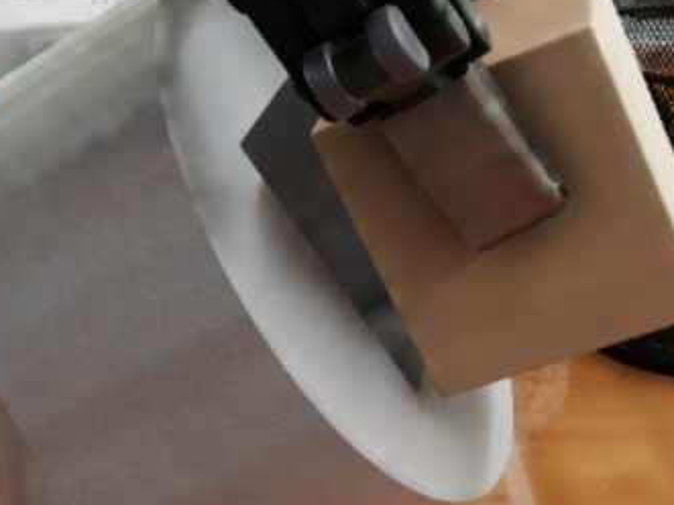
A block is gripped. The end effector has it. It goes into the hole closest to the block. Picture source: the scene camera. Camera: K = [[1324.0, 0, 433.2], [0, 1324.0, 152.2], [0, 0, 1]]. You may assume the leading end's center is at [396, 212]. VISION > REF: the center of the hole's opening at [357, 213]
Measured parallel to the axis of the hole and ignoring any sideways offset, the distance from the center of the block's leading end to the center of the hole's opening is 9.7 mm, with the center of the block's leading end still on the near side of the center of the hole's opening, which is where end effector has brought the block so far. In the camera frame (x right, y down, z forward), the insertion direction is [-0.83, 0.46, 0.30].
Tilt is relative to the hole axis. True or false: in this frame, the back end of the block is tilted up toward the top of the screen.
False
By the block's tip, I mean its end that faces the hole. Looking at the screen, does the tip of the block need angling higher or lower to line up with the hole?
Lower
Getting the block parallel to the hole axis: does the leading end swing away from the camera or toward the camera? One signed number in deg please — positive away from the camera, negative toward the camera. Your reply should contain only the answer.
+3
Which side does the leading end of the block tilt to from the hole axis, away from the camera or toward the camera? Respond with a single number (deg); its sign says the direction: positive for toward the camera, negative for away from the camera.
+3
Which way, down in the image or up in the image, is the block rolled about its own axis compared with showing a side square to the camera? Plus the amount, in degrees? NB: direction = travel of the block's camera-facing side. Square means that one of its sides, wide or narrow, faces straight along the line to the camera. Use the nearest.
20 degrees down
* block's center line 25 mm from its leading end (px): [501, 174]
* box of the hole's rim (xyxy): [238, 53, 450, 396]
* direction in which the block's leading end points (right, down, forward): [-0.91, 0.34, 0.25]
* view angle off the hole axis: 68 degrees
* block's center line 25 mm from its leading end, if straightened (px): [493, 160]
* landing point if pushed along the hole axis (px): [360, 232]
